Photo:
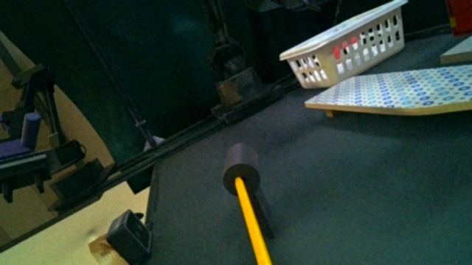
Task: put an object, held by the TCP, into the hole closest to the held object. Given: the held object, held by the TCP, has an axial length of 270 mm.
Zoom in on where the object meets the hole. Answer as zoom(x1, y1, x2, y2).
zoom(190, 140, 290, 240)
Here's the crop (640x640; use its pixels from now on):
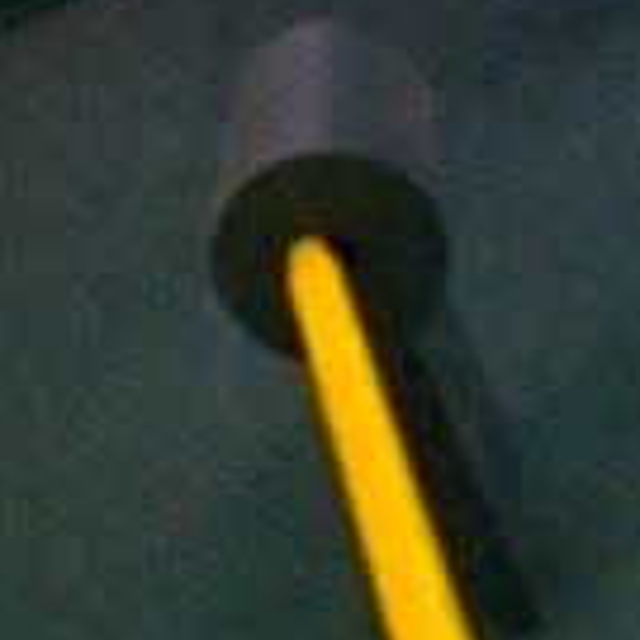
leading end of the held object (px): [303, 243]
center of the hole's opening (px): [328, 260]
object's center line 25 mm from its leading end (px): [335, 342]
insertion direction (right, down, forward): [0.03, -0.29, 0.96]
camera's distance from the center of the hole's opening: 22.3 cm
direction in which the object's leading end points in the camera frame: [-0.14, -0.30, 0.94]
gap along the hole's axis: 0.11 cm
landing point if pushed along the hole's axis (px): [304, 239]
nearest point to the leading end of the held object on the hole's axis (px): [328, 264]
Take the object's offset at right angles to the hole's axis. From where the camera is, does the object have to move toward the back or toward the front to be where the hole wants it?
back
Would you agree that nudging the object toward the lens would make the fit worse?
Yes
